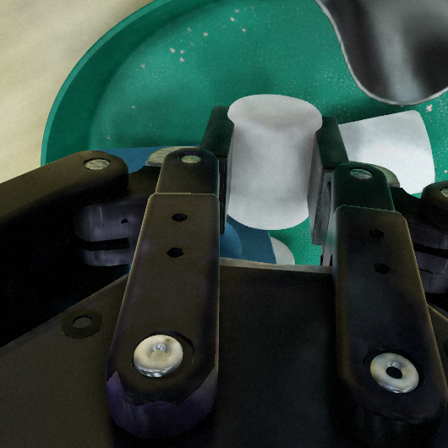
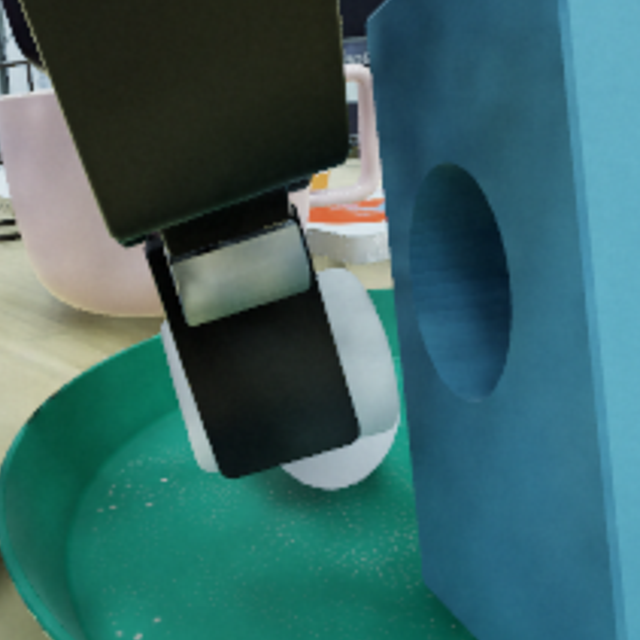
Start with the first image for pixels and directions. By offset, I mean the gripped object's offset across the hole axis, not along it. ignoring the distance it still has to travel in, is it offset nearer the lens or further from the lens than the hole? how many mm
further from the lens, 14 mm

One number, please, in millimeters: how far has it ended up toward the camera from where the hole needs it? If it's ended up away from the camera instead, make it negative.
-14 mm

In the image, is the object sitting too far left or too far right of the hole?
Right

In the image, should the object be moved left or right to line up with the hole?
Left

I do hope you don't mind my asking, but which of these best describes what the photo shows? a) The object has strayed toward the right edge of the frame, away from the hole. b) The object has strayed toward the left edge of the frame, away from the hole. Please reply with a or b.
a

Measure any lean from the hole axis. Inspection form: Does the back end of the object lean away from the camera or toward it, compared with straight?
The back end leans 9° away from the camera.
